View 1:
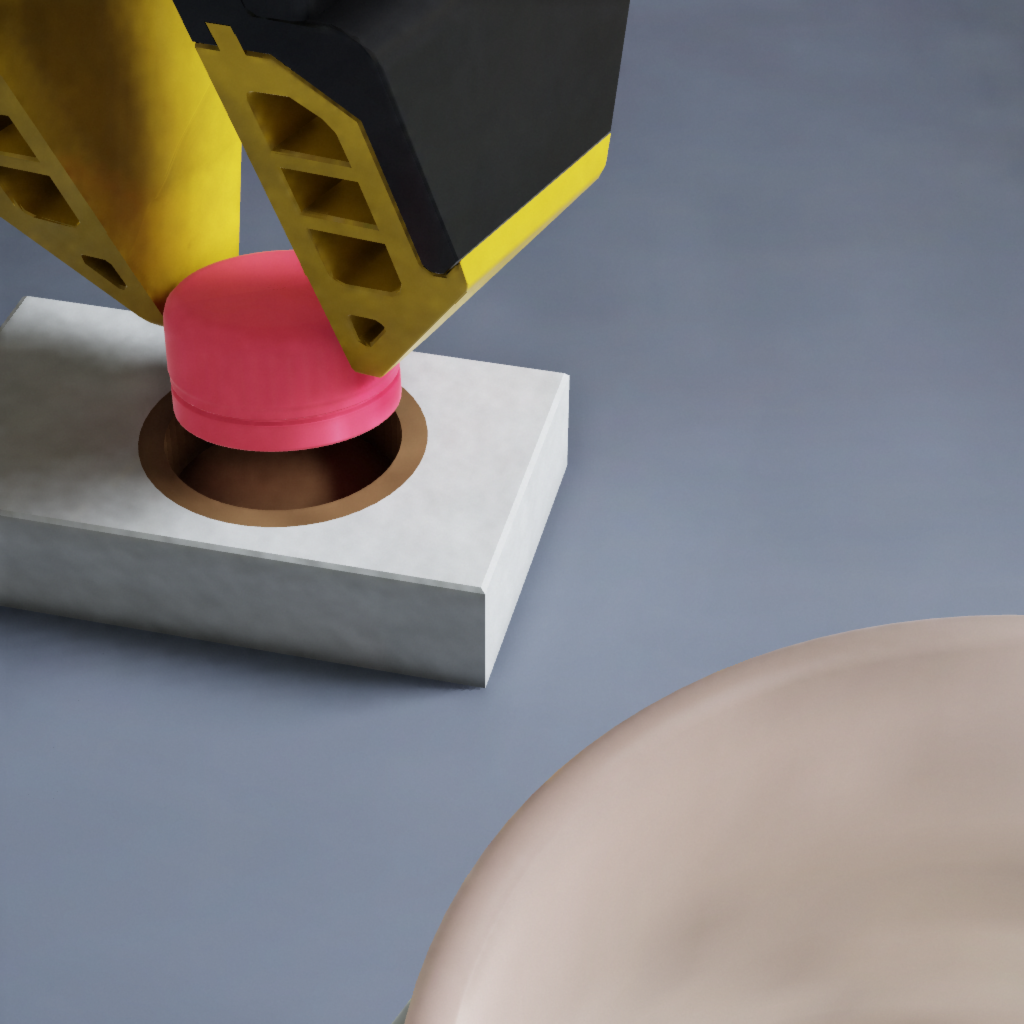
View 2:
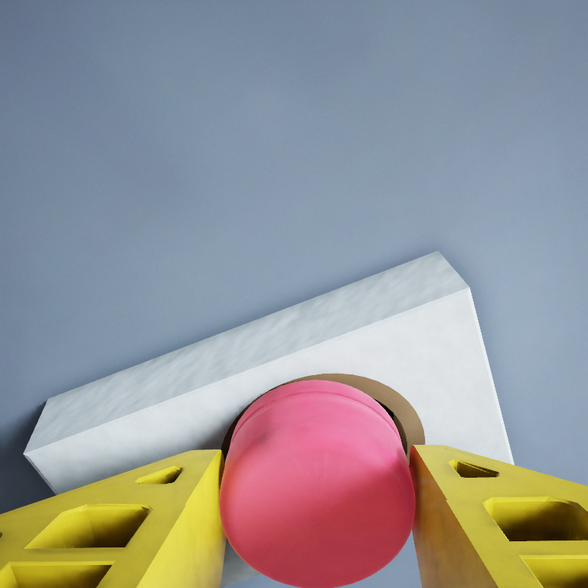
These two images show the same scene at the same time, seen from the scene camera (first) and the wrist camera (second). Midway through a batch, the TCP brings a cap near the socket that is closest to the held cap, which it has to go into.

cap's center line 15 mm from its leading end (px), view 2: (316, 512)
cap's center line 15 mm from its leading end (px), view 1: (279, 300)
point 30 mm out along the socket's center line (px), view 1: (270, 248)
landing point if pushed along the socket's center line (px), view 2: (313, 444)
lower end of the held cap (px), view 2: (315, 455)
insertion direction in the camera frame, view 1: [-0.01, 0.78, 0.62]
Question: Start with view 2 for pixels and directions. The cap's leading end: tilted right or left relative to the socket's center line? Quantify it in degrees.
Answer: right, 6 deg
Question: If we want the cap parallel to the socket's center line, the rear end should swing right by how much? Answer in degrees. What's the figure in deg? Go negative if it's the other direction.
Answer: 6
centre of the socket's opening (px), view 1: (283, 436)
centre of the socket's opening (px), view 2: (323, 459)
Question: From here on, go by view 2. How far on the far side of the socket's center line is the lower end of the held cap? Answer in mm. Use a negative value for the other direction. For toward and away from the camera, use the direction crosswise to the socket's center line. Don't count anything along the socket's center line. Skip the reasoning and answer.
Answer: -4
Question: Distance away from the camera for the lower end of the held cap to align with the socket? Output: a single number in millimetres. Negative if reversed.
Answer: 4
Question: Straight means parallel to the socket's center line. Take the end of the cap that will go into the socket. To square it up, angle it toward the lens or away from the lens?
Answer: Toward the lens
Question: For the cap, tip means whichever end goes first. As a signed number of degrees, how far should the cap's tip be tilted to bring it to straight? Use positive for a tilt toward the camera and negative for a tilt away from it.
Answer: +8°
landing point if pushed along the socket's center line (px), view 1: (289, 417)
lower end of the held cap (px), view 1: (288, 401)
